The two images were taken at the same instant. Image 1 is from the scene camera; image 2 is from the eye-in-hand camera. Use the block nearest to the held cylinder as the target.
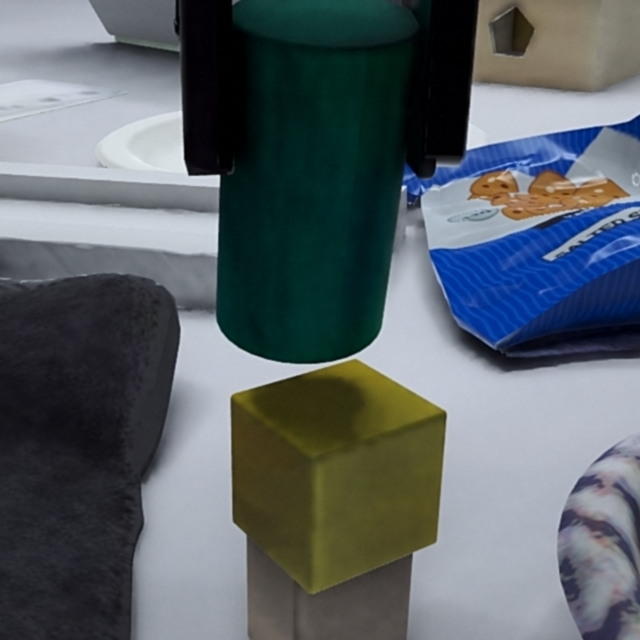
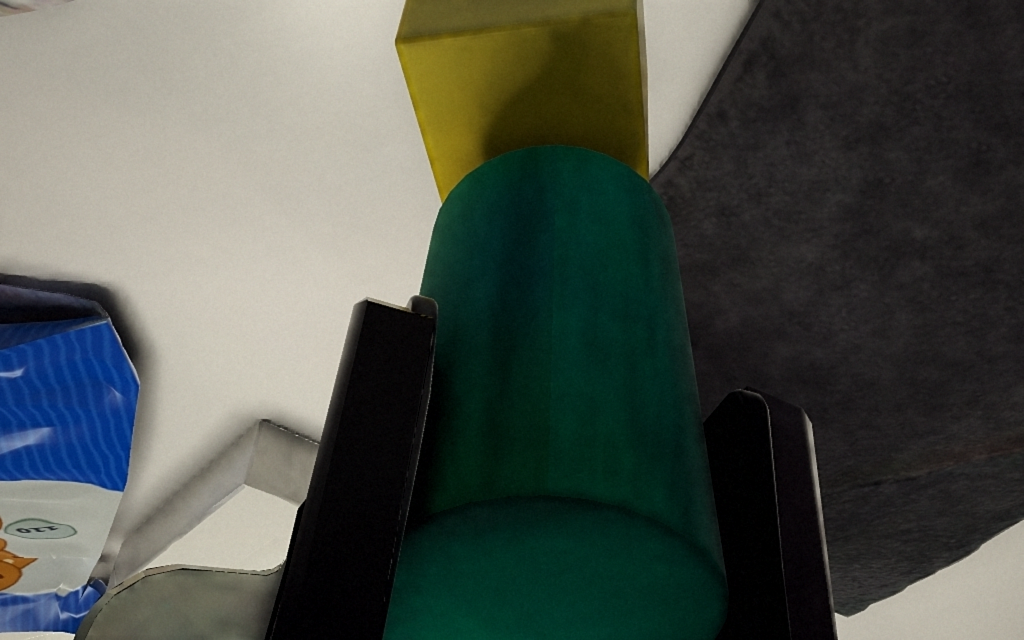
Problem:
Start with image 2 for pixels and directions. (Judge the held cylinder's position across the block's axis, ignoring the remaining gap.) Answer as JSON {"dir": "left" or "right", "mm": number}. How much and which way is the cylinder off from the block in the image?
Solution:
{"dir": "right", "mm": 3.6}

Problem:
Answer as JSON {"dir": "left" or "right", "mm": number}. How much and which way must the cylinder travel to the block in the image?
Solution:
{"dir": "left", "mm": 3.6}

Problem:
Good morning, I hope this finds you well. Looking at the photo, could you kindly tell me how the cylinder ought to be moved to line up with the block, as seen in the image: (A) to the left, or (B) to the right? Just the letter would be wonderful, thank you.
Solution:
A

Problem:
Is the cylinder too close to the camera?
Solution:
No.

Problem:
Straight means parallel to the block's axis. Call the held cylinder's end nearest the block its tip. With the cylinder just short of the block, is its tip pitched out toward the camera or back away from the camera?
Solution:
Back away from the camera

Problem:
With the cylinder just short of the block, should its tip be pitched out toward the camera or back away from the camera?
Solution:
Out toward the camera
